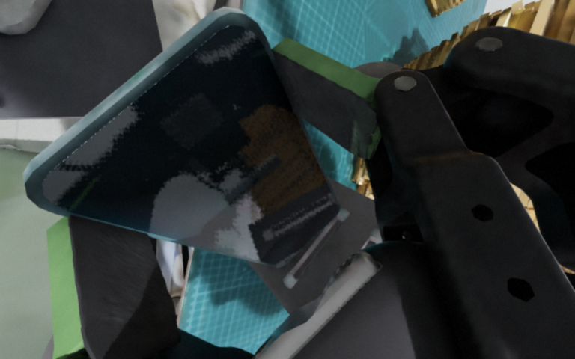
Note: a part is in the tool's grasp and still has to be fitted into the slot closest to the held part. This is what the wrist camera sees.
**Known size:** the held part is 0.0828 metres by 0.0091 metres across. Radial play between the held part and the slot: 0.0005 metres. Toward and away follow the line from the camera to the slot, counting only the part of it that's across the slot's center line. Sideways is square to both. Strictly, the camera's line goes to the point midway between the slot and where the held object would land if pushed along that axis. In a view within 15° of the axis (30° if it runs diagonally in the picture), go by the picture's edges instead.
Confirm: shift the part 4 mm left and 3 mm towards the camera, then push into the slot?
Not yet. That move goes the wrong way. Swing the part's rear end 8° right and 4° away from the camera, pivoting on its leading end. Roll it 11° counterclockwise, as seen from its rear end. Shift the part 4 mm right and 3 mm towards the camera. Then push it straight in.
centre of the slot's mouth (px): (318, 244)
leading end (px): (309, 236)
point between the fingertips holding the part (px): (188, 130)
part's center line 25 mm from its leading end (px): (301, 229)
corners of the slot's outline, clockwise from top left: (337, 213), (345, 218), (295, 281), (288, 273)
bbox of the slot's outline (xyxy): [288, 213, 345, 281]
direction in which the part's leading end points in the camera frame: [0.39, 0.49, 0.78]
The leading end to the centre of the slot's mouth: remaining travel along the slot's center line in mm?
Hard to tell at this size: about 13 to 35 mm. A closer look would help.
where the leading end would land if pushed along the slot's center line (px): (314, 244)
